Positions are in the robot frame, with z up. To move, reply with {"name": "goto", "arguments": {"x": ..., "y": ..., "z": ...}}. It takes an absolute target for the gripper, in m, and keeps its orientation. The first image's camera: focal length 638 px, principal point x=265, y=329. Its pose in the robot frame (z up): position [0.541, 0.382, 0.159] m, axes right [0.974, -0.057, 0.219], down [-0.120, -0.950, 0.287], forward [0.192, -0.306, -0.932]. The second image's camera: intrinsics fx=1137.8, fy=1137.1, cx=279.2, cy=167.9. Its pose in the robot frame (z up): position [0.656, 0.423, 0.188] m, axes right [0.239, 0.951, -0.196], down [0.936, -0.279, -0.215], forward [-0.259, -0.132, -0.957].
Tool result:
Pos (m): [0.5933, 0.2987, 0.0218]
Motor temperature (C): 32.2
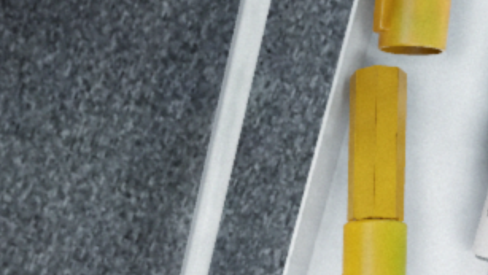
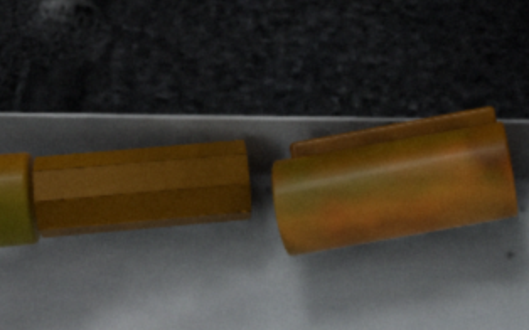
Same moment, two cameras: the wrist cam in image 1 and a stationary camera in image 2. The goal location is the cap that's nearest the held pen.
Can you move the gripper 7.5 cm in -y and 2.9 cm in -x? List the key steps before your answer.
Now at [0.5933, 0.2987, 0.0218]
Move by [-0.0290, -0.0750, 0.0000]
x: 0.5933 - 0.0290 = 0.5643
y: 0.2987 - 0.0750 = 0.2237
z: 0.0218 + 0.0000 = 0.0218
Answer: {"name": "goto", "arguments": {"x": 0.5643, "y": 0.2237, "z": 0.0218}}
